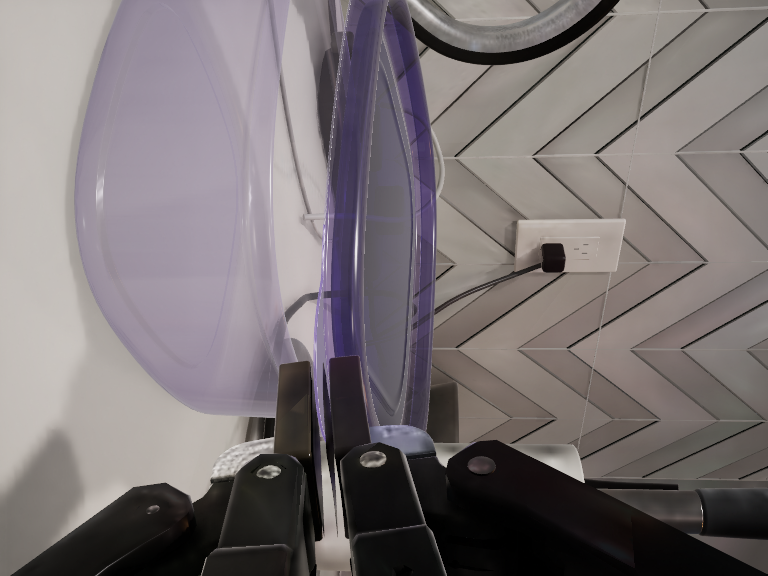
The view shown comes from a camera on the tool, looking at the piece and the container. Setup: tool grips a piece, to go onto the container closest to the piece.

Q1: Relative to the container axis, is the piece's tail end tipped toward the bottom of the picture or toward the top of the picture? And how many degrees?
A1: Up, 0.1 degrees
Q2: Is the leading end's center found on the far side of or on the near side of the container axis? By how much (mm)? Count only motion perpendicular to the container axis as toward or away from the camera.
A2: Far side, 1.7 mm
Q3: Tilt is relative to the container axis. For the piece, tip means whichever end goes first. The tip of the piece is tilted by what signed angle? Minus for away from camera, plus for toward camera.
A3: -5.2°
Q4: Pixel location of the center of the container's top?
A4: [332, 192]
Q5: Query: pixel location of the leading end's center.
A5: [385, 246]
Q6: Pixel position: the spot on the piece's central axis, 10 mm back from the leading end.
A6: [411, 246]
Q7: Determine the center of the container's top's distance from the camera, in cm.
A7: 26.8 cm
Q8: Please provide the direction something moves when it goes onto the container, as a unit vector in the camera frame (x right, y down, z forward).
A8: [-1.00, 0.01, 0.09]
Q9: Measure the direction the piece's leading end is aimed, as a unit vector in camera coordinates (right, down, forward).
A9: [-0.98, 0.00, 0.18]
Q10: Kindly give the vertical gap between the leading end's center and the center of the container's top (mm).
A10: 19.3 mm
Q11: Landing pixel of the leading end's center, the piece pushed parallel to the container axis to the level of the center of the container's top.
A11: [334, 247]
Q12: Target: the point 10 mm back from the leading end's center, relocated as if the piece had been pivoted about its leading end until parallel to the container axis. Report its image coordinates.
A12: [411, 246]
